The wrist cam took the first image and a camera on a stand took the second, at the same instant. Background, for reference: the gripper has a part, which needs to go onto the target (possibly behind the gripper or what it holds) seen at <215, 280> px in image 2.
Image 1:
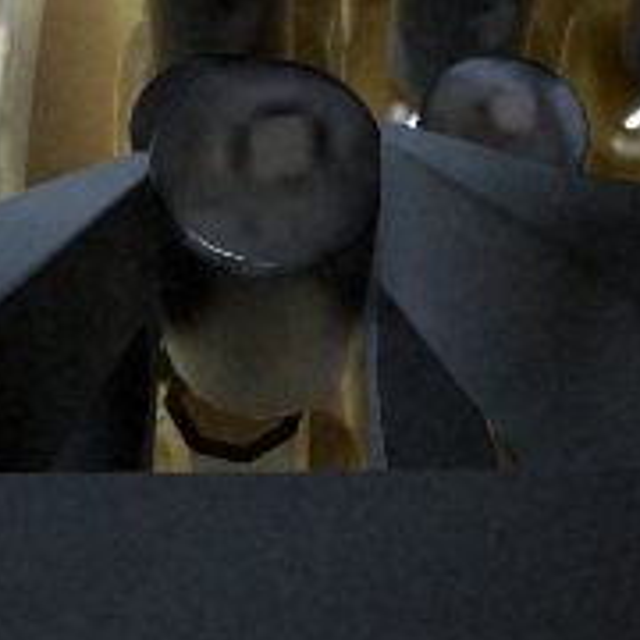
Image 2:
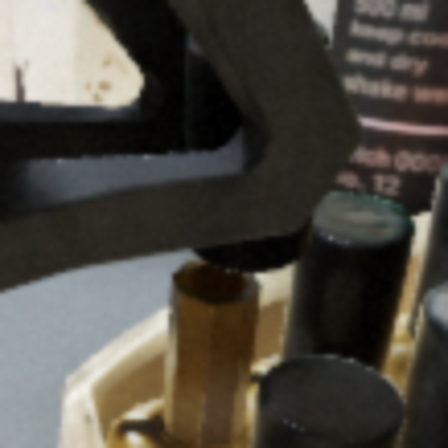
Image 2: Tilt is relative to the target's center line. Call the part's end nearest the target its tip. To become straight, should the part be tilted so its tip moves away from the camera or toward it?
It should be tilted so its tip moves toward the camera.
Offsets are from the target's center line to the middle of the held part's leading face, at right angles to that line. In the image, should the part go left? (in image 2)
Yes
